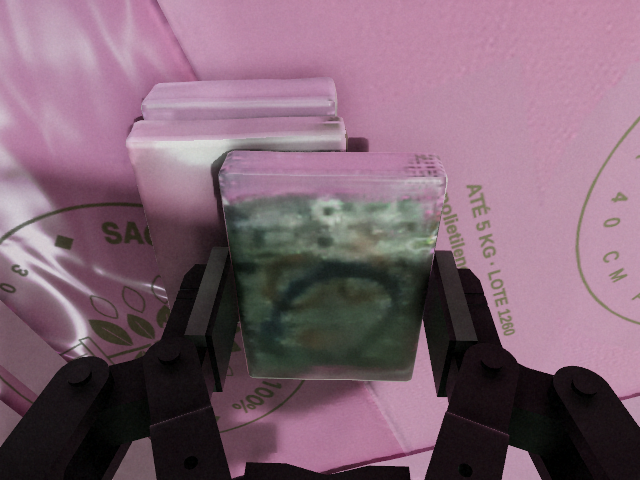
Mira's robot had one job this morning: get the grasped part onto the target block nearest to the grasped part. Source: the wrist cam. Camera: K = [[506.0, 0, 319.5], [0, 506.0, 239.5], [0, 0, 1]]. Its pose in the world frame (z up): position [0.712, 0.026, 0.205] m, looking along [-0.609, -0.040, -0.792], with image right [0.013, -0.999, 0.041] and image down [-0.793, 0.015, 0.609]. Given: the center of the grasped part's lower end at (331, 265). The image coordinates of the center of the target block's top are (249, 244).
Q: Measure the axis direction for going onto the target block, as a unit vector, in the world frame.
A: [0.00, 0.00, -1.00]

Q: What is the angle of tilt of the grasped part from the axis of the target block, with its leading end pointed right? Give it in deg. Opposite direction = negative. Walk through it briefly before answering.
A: Leading end at (331, 265)
10 mm back along its center line: (331, 287)
If it were straight, that would be at (333, 287)
The difference has a component of 2.4 px left
At about 3.38 px/mm, that's 2.4 / 3.38 = 0.7 mm
Its rear end leans asin(0.7 / 10) = 4° that way, so its leading end points right
So: 4

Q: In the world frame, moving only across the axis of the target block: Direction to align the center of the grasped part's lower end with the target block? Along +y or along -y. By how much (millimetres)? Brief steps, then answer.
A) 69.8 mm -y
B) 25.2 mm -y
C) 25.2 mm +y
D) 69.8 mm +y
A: Move right ≈ -25.4 mm, along [-0.03, -1.00, 0.00]
Move to the far side ≈ -5.1 mm, along [-1.00, 0.03, 0.00]
y: -25.4 × -1.0 + -5.1 × 0.03 = 25.2 mm
So: C

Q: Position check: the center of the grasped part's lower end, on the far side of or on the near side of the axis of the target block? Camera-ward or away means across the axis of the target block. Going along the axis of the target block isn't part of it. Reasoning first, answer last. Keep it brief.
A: Leading end at (331, 265), target block at (249, 244)
Gap along the axis ≈ 3.8 mm
Pushed straight on, it lands at (330, 257)
Its miss has a component of 12.8 px to the far side
Scale that way ≈ 2.5 px/mm
Offset = 12.8 / 2.5 = 5.1 mm
So: Far side

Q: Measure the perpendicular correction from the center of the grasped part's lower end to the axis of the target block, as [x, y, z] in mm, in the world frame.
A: [5.9, 25.2, 0.0]

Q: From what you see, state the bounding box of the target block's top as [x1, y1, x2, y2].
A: [120, 133, 349, 328]

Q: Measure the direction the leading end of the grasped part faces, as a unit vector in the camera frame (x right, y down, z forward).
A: [0.03, -0.62, 0.79]

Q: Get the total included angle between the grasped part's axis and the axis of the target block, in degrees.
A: 4
